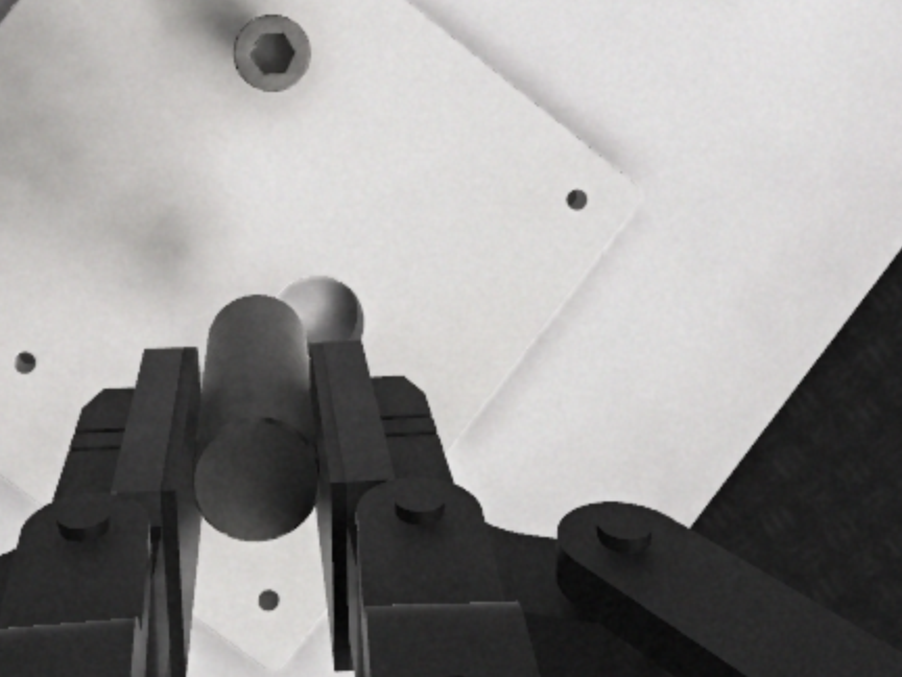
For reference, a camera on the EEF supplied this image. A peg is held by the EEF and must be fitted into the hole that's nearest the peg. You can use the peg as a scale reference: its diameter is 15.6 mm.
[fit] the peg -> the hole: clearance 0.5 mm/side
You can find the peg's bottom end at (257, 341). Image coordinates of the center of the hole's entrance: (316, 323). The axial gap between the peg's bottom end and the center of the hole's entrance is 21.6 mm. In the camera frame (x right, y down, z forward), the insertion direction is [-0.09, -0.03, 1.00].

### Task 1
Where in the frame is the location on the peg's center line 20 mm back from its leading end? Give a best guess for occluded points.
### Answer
(256, 389)

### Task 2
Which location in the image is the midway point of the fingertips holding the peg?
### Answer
(256, 438)

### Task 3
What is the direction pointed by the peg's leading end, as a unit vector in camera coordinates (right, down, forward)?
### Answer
[-0.06, -0.13, 0.99]

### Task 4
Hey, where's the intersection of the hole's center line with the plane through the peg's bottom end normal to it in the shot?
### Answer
(327, 353)

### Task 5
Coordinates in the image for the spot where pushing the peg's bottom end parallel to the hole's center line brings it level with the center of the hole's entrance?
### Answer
(253, 312)

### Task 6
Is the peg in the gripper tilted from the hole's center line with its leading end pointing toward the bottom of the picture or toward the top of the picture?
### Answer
up

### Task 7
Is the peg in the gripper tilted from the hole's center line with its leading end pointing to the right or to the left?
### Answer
right

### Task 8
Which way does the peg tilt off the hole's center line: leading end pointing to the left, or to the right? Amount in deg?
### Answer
2° right

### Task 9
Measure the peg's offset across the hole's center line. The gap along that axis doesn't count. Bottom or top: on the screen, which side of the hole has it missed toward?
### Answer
top

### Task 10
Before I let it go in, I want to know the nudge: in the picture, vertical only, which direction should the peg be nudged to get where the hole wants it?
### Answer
Down

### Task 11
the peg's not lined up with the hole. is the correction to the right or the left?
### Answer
to the right

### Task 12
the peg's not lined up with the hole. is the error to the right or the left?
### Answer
to the left

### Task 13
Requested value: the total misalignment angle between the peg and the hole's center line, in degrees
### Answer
6
